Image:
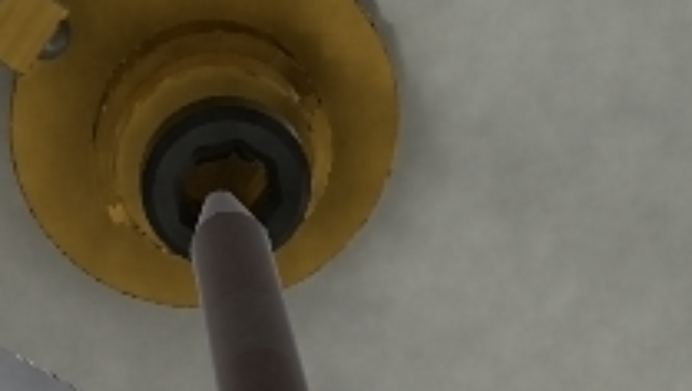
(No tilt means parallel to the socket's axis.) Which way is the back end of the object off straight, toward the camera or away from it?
Away from the camera, by 1.8°.
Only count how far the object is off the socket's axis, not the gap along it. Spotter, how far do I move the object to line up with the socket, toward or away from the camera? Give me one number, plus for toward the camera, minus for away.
-1.2 mm
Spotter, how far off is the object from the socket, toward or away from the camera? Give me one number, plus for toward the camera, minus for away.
+1.2 mm
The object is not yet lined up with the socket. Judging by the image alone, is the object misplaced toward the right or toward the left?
Toward the left
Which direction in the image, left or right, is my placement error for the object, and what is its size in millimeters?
Left, 1.0 mm
